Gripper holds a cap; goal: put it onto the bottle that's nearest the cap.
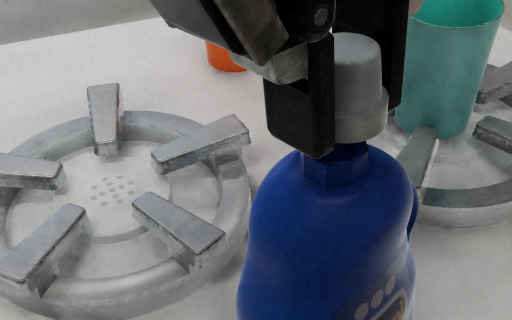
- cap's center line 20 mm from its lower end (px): (345, 58)
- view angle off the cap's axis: 58.2°
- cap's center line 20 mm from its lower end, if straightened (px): (346, 62)
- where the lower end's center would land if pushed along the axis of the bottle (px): (342, 131)
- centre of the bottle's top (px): (334, 143)

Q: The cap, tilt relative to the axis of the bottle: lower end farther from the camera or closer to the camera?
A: closer

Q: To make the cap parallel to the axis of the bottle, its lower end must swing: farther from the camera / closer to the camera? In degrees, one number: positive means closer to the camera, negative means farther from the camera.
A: -5.5
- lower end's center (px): (343, 120)

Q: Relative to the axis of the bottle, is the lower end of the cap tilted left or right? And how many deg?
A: right, 1.5°

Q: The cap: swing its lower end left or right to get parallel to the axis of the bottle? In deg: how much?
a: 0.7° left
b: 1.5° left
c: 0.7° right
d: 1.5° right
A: b
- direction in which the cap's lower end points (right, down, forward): [0.04, 0.82, 0.57]

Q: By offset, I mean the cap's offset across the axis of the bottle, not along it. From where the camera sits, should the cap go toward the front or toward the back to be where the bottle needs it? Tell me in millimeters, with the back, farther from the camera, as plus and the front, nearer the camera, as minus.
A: -6.2 mm

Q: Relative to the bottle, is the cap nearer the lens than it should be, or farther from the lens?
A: Farther
